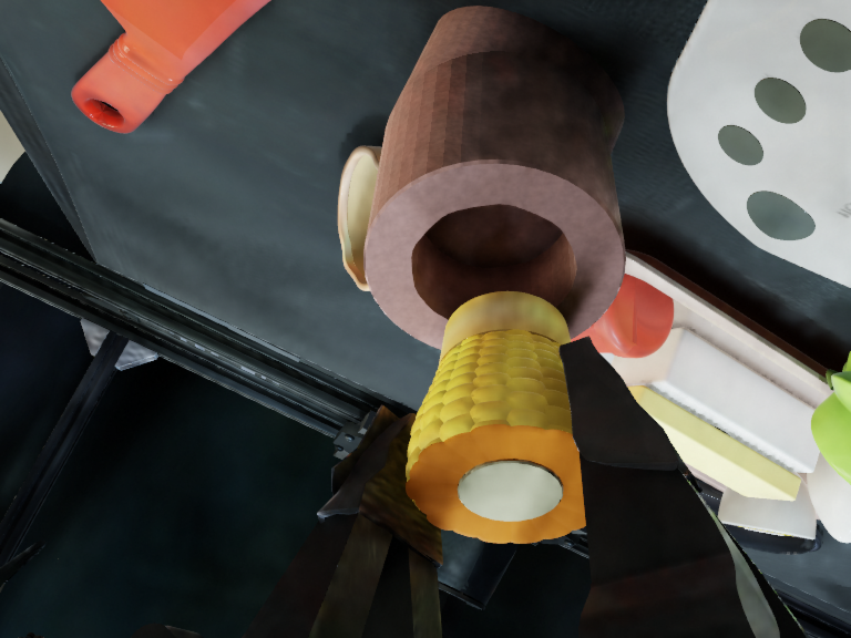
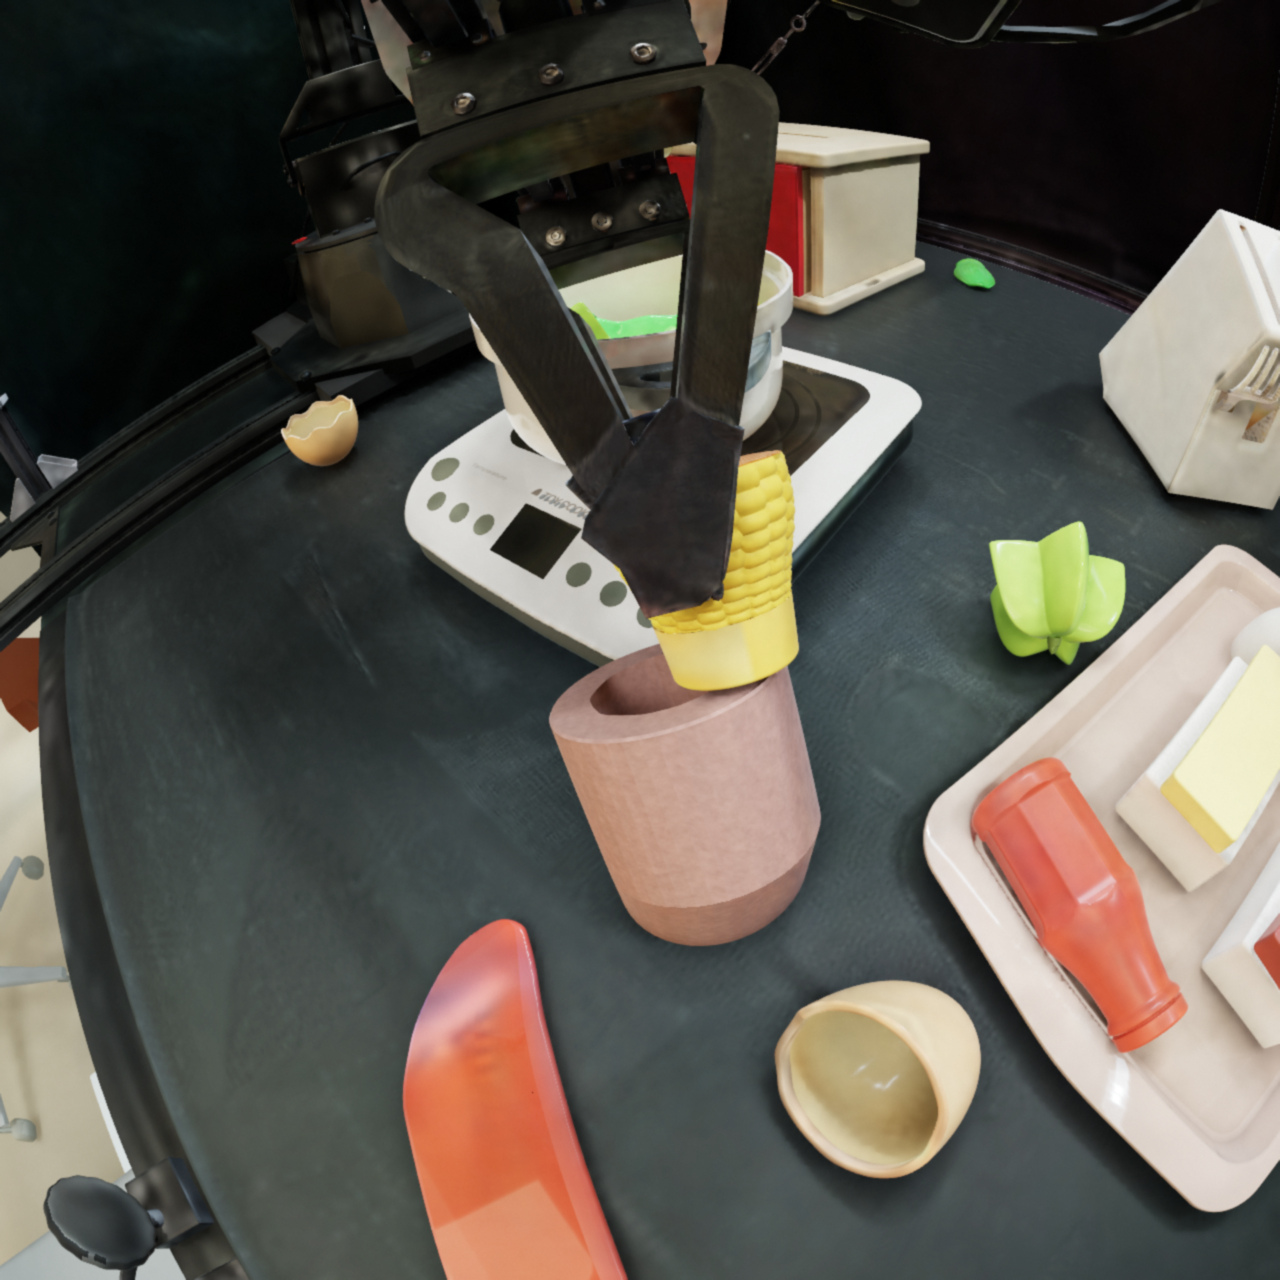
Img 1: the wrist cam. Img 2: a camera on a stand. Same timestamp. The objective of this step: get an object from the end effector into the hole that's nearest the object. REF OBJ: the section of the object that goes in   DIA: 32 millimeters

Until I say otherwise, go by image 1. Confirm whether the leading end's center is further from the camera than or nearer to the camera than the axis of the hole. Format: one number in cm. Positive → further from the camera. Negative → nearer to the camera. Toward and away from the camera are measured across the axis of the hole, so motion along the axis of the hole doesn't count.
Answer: 1.7
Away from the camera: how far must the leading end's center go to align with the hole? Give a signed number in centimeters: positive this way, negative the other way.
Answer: -1.7
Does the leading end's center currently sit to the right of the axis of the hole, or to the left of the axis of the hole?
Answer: right
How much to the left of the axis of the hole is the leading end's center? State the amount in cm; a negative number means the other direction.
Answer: -0.3
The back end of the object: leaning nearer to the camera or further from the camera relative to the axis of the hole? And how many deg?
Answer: 0 deg
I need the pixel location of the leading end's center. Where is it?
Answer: [506, 334]
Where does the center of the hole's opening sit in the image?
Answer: [492, 271]
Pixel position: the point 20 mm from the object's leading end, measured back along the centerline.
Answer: [508, 407]
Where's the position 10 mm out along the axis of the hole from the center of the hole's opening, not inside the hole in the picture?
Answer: [492, 305]
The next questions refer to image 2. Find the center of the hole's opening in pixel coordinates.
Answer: [663, 678]
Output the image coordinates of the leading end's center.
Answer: [736, 663]
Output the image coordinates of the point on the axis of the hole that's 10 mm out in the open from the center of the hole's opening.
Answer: [650, 635]
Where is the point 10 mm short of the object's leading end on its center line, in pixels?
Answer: [724, 617]
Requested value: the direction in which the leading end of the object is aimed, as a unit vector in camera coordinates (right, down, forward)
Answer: [0.28, 0.92, 0.27]
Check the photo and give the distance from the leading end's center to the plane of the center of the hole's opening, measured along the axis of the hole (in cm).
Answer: 0.1
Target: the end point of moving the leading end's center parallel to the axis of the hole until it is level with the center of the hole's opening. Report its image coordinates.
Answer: [738, 669]
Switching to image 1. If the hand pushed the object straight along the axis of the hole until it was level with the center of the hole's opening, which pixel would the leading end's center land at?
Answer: [506, 330]
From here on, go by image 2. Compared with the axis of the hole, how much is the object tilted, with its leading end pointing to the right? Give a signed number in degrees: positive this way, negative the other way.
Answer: -1
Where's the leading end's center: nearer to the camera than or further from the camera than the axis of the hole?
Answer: nearer
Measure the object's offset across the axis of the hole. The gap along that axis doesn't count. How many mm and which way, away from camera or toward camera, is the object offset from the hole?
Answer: 7 mm toward the camera.
